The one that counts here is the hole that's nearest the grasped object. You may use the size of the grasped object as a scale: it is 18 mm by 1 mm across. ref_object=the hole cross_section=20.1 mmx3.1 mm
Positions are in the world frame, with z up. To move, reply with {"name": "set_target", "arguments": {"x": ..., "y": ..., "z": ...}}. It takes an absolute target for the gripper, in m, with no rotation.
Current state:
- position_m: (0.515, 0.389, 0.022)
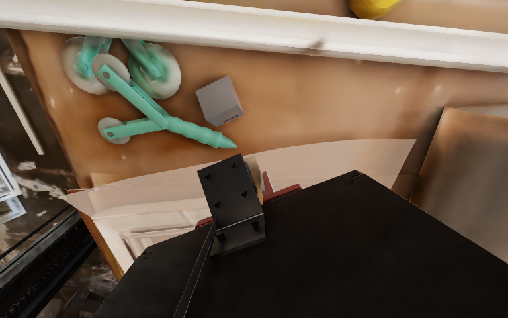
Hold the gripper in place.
{"name": "set_target", "arguments": {"x": 0.515, "y": 0.389, "z": 0.022}}
